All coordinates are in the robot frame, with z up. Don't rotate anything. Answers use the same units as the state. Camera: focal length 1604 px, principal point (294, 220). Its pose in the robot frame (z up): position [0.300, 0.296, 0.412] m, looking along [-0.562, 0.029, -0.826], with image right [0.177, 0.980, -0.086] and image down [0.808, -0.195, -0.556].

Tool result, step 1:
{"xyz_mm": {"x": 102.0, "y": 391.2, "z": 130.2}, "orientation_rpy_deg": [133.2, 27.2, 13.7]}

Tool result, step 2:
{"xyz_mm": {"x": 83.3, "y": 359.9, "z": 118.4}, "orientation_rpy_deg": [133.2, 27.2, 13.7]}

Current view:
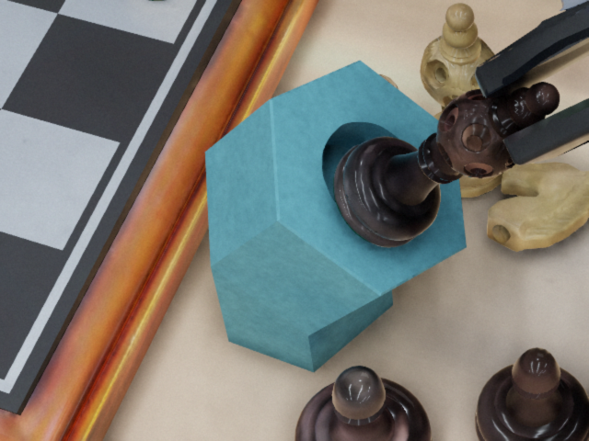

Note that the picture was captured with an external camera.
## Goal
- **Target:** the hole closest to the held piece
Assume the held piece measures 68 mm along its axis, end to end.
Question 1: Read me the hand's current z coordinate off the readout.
118.4
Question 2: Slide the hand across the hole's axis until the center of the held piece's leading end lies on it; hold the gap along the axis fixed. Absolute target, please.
{"x": 76.5, "y": 360.9, "z": 120.0}
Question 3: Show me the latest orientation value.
[133.2, 27.2, 13.7]
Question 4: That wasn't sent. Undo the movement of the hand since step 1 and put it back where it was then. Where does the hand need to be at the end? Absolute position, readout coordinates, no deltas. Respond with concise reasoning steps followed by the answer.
Now at {"x": 83.3, "y": 359.9, "z": 118.4}
Move by {"x": 18.7, "y": 31.3, "z": 11.8}
x: 83.3 + 18.7 = 102.0
y: 359.9 + 31.3 = 391.2
z: 118.4 + 11.8 = 130.2
Final answer: {"x": 102.0, "y": 391.2, "z": 130.2}
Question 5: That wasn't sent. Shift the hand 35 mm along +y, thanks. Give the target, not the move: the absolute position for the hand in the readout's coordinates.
{"x": 83.3, "y": 394.9, "z": 118.4}
